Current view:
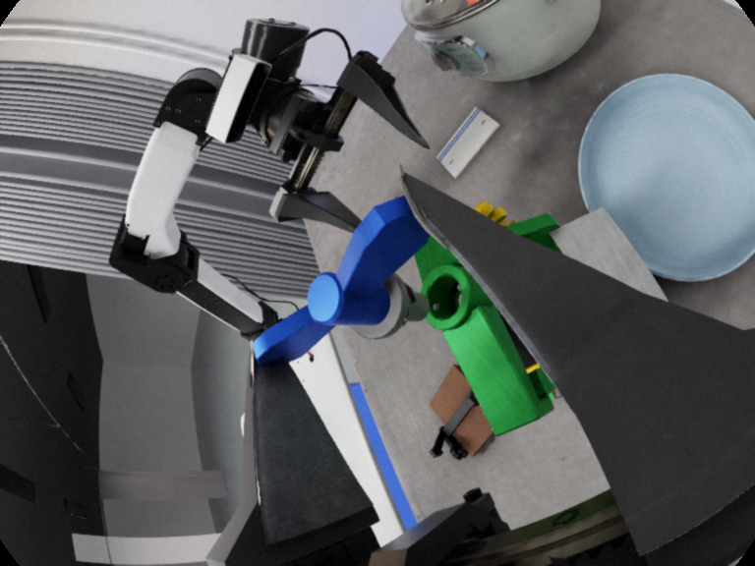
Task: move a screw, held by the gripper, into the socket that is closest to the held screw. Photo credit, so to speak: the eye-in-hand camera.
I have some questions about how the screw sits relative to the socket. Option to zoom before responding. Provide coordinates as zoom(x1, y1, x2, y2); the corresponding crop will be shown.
zoom(290, 200, 520, 430)
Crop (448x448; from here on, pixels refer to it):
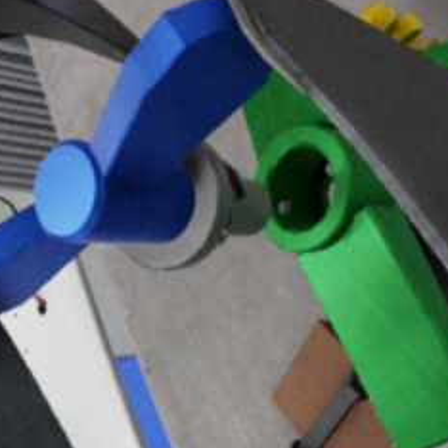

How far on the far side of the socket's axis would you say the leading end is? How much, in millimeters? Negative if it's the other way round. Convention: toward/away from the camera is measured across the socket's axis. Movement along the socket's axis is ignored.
-2.0

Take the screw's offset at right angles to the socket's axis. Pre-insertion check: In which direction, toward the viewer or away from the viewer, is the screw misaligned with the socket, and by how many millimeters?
Toward the viewer, 2.0 mm

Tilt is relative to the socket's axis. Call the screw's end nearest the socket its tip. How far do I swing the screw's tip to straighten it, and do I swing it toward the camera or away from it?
14°, toward the camera

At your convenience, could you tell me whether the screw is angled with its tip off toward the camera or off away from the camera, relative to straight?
Away

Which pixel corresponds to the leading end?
(250, 207)

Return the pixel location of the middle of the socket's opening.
(298, 187)

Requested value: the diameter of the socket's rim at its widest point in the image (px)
87

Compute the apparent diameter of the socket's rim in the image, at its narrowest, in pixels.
65

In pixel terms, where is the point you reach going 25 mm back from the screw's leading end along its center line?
(178, 201)

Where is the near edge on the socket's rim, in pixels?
(332, 190)

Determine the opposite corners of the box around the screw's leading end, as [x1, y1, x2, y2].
[226, 179, 275, 236]

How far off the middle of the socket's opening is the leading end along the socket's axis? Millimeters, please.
17.0 mm

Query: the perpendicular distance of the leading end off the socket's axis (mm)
5.9
